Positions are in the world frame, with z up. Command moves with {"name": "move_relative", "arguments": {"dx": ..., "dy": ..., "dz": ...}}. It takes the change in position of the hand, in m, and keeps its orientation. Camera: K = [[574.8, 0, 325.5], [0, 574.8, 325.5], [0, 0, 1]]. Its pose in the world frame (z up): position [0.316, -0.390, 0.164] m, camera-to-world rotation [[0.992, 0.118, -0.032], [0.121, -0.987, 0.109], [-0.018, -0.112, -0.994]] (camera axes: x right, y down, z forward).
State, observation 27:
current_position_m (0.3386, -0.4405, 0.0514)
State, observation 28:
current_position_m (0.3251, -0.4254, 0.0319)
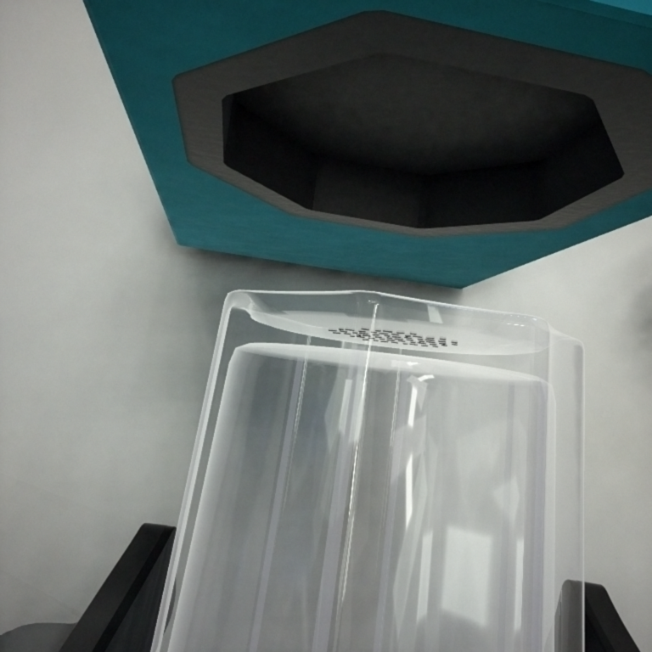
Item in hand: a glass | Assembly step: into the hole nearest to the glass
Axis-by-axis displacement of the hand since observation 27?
(-0.0135, 0.0151, -0.0195)
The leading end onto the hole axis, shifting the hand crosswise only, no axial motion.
{"name": "move_relative", "arguments": {"dx": -0.0011, "dy": 0.0000, "dz": 0.0071}}
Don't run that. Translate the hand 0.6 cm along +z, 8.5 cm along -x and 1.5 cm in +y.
{"name": "move_relative", "arguments": {"dx": -0.0850, "dy": 0.0150, "dz": 0.0060}}
